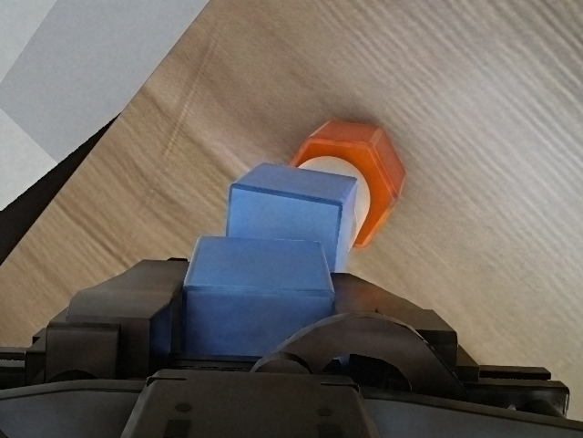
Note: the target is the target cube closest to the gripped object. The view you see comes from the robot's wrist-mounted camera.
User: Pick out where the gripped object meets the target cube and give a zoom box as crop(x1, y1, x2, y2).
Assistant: crop(140, 138, 440, 438)
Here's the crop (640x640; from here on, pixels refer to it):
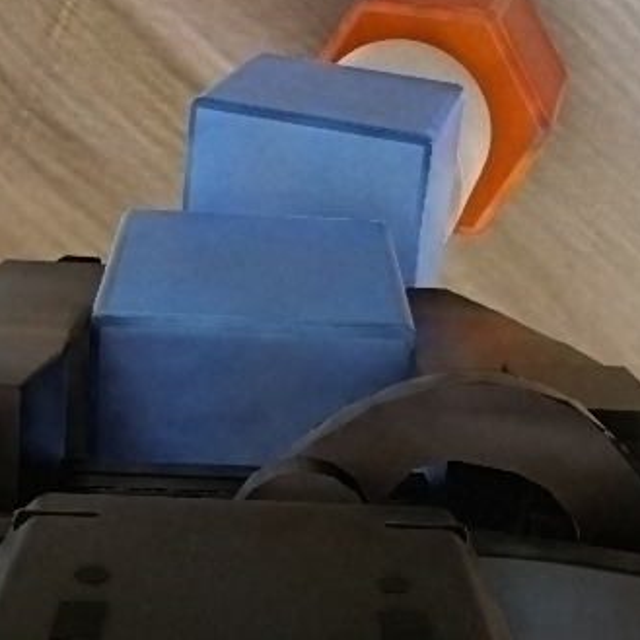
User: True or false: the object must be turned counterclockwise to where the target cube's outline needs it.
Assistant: False
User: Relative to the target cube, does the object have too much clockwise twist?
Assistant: No.
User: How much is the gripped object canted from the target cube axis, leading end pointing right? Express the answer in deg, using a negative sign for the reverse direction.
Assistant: -15
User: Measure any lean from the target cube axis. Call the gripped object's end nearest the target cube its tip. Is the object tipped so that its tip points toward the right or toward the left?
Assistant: Its tip points toward the left.
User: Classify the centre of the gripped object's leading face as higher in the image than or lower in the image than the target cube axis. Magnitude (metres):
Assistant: lower, 0.0075 m
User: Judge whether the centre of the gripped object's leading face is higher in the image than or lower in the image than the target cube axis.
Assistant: lower
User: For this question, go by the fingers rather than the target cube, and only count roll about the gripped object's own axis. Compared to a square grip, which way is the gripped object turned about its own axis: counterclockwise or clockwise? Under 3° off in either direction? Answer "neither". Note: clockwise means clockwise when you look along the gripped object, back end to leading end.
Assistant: neither
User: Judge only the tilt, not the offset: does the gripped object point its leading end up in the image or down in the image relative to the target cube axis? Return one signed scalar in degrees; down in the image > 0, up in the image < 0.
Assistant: 0
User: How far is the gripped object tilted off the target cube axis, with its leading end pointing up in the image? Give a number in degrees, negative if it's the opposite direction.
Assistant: 0
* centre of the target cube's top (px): (297, 229)
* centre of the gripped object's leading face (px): (249, 335)
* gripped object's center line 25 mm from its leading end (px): (246, 442)
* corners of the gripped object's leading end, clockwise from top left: (121, 204), (390, 218), (369, 458), (115, 448)
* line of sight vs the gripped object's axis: 24°
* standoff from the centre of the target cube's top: 0.0151 m
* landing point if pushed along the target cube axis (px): (283, 287)
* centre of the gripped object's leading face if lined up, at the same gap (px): (264, 273)
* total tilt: 15°
